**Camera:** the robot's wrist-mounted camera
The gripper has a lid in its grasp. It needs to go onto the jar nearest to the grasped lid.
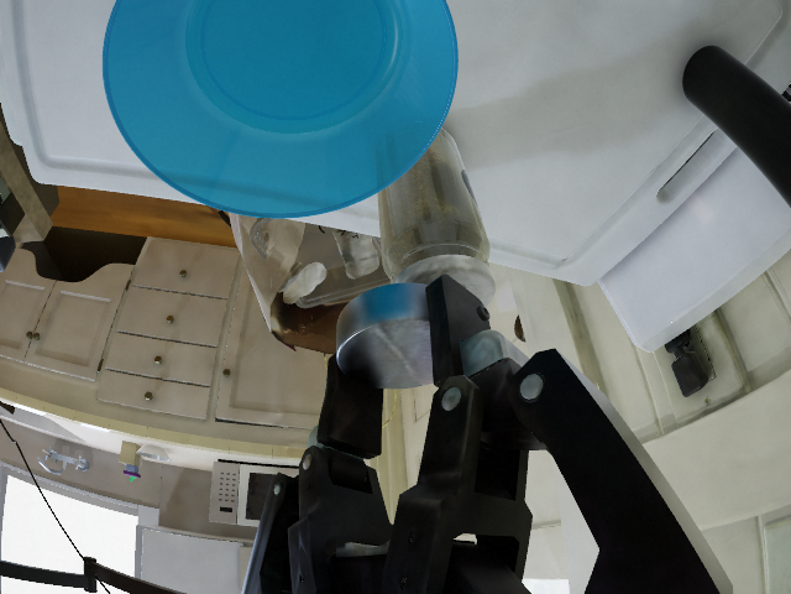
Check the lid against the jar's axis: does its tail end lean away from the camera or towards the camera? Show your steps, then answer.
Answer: If it were straight, the lid would be seen about 61° from end-on
It's seen about 54° from end-on
Its tail end leans 61 - 54 = 7° towards the camera, so its leading end points away from the camera
Final answer: towards

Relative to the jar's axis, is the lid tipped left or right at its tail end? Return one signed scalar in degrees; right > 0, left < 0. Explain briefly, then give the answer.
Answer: Leading end at [401, 325]
10 mm back along its center line: [403, 349]
If it were straight, that would be at [403, 351]
The difference has a component of 0.5 px right
At about 2.99 px/mm, that's 0.5 / 2.99 = 0.2 mm
Its tail end leans asin(0.2 / 10) = 1° that way, so its leading end points left
Final answer: 1
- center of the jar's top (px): [444, 300]
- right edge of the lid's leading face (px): [464, 315]
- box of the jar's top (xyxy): [391, 266, 496, 326]
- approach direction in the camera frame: [-0.08, -0.83, 0.56]
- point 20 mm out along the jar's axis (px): [452, 350]
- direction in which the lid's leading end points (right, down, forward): [-0.08, -0.76, 0.65]

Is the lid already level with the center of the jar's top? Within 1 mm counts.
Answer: no
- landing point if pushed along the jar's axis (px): [399, 306]
